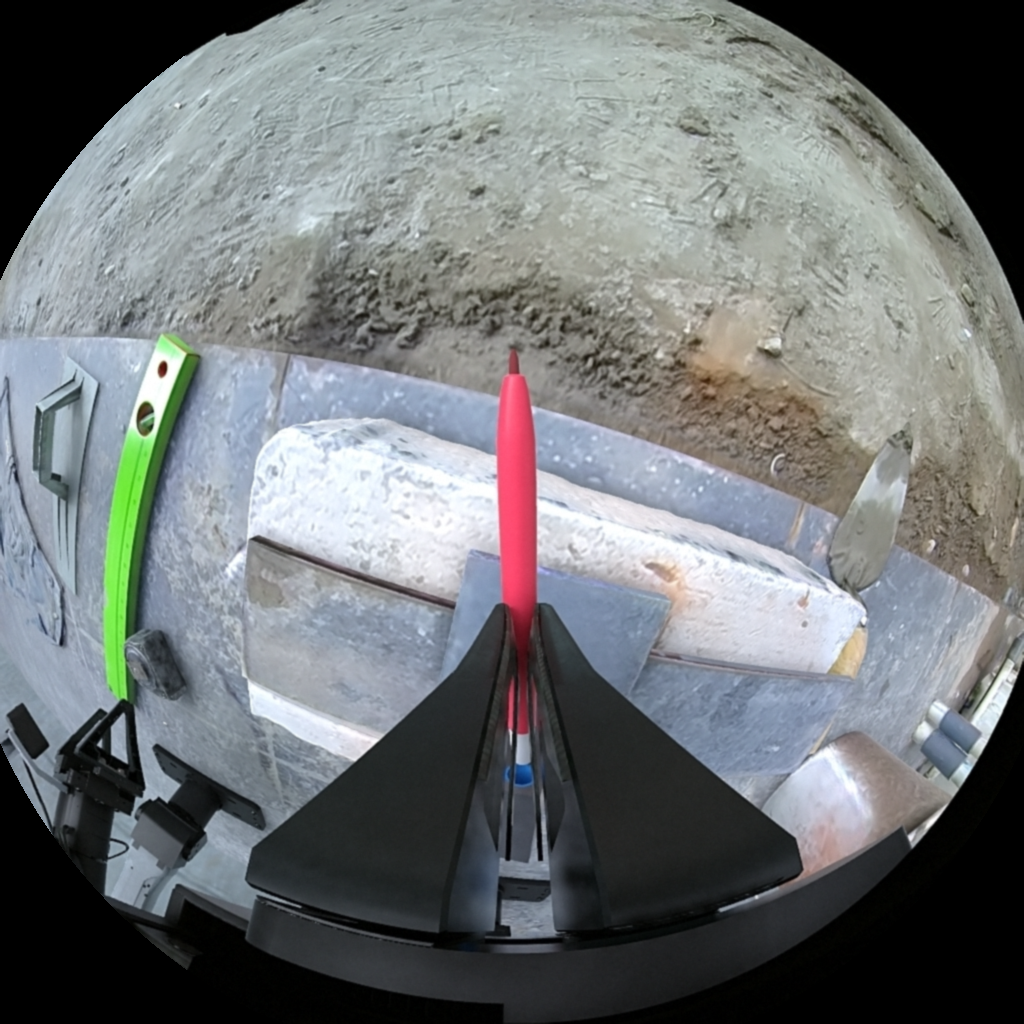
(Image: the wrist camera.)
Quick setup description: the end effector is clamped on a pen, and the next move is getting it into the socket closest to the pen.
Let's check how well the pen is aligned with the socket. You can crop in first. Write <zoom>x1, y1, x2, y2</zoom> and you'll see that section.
<zoom>450, 680, 580, 810</zoom>
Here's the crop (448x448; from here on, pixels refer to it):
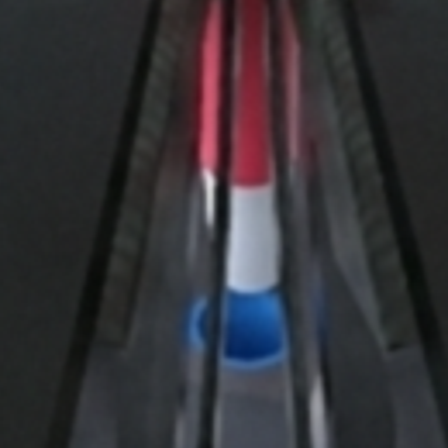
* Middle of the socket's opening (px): (245, 326)
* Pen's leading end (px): (250, 268)
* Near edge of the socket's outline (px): (241, 360)
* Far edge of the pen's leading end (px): (252, 239)
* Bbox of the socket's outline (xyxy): [197, 292, 292, 360]
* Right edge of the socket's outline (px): (292, 329)
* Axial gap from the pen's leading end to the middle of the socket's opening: 3.2 mm
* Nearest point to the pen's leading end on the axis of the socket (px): (246, 307)
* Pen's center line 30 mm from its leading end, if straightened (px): (269, 60)
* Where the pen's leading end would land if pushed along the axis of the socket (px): (248, 286)
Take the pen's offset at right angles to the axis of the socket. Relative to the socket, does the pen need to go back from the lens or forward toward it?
Forward toward the lens, 5.8 mm.
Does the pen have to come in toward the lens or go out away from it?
in
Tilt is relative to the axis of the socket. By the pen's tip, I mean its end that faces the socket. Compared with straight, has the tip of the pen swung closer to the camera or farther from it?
farther
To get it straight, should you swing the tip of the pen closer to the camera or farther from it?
closer
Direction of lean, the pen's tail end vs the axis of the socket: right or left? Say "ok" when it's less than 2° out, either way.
Left
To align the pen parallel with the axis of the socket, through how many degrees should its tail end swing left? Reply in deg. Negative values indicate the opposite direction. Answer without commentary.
-3
